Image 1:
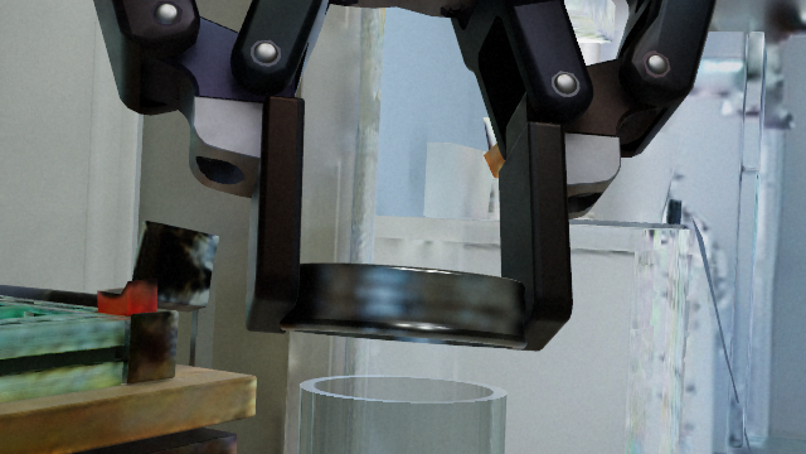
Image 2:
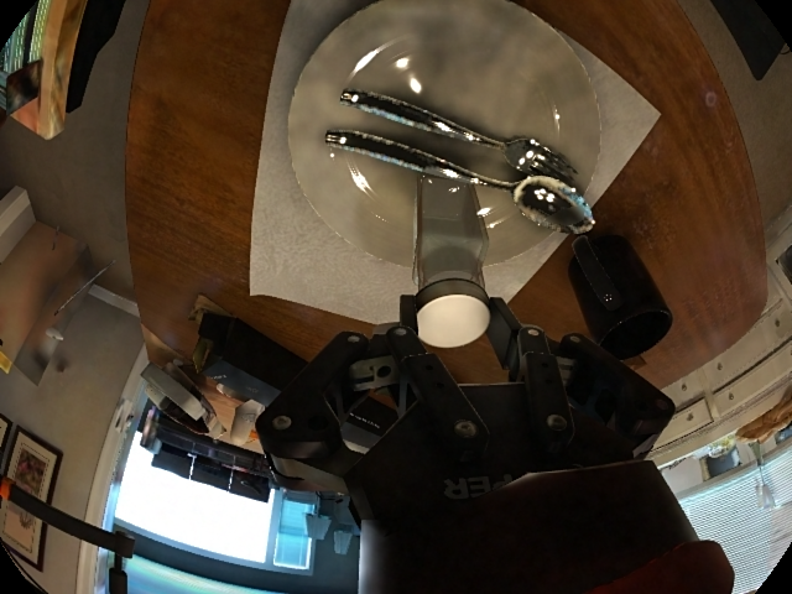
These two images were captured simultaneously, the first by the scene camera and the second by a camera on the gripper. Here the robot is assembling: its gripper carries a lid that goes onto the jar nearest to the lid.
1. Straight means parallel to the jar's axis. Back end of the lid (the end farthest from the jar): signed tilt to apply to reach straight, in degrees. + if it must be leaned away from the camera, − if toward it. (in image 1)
-7°
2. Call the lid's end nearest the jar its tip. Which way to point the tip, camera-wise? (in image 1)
Away from the camera.
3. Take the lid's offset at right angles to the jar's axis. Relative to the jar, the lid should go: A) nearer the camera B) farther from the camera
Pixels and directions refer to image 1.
B
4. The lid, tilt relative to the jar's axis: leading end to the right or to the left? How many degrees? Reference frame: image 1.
left, 2°
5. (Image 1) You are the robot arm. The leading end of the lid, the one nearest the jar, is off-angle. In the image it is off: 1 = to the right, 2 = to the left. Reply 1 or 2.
2
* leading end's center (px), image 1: [402, 339]
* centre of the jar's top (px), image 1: [403, 387]
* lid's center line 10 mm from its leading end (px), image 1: [407, 282]
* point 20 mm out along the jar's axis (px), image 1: [407, 276]
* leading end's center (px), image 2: [449, 308]
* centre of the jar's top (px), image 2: [451, 291]
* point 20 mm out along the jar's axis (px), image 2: [454, 320]
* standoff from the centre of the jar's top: 9 mm
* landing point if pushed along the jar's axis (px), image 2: [448, 295]
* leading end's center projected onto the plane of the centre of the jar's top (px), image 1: [401, 390]
